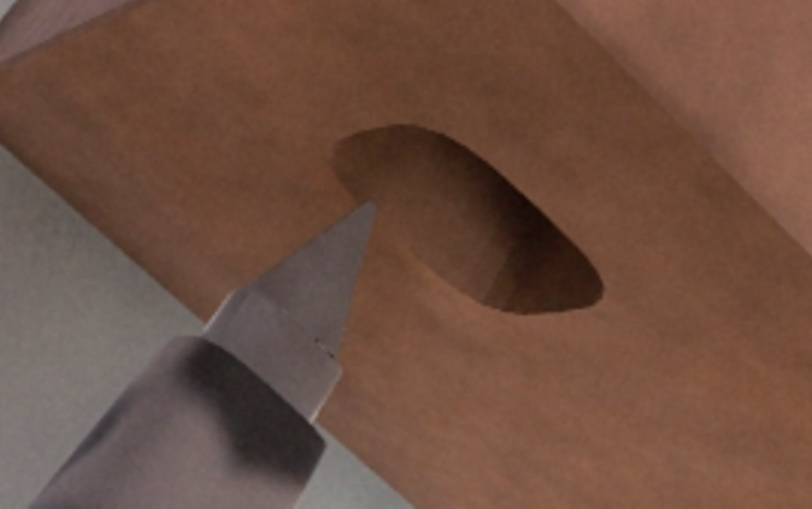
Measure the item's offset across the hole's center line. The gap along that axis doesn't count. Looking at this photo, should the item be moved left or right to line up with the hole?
It should be moved right.

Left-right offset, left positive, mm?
6 mm

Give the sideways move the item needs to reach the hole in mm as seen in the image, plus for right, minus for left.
+6 mm

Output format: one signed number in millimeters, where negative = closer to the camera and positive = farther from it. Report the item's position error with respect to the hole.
3

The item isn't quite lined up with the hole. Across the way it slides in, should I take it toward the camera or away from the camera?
toward

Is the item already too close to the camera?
No
